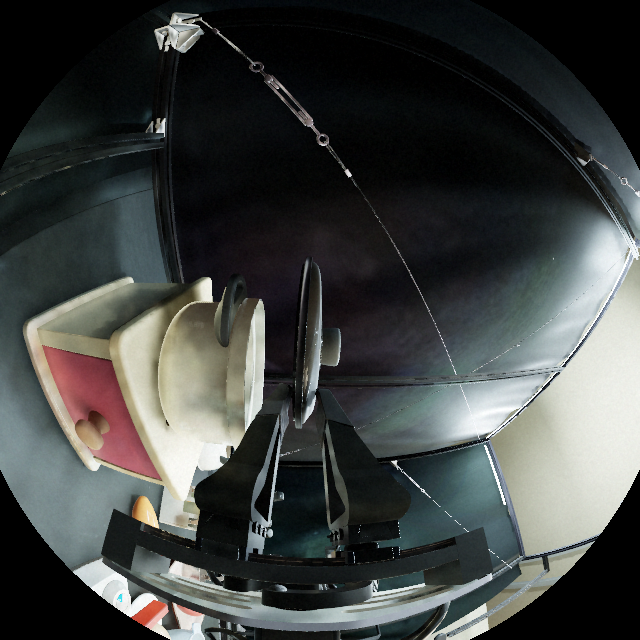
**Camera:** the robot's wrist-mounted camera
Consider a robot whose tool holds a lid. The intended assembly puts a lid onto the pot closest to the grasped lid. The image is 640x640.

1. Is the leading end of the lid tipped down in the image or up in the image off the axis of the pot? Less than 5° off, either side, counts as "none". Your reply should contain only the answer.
none
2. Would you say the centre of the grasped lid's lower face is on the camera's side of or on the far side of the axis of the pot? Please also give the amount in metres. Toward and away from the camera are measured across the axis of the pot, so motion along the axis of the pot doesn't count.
Unclear from this view: somewhere between 0.0140 m to the camera's side and 0.0100 m to the far side. A closer look or another angle would help.
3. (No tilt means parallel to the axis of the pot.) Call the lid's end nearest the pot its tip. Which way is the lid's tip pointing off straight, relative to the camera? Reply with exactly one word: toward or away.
away
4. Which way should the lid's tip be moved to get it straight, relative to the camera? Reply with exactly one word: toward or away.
toward
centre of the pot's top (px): (257, 376)
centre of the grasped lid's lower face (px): (299, 342)
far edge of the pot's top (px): (264, 372)
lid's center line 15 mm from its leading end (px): (320, 343)
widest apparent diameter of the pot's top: 155 px
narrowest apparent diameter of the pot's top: 19 px
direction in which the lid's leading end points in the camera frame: [-1.00, -0.06, -0.04]
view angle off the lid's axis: 88°
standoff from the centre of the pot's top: 0.0296 m
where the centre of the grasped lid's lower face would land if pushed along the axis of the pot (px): (257, 339)
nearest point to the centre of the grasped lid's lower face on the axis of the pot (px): (296, 378)
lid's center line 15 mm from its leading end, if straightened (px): (319, 343)
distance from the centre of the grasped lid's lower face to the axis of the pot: 0.0291 m
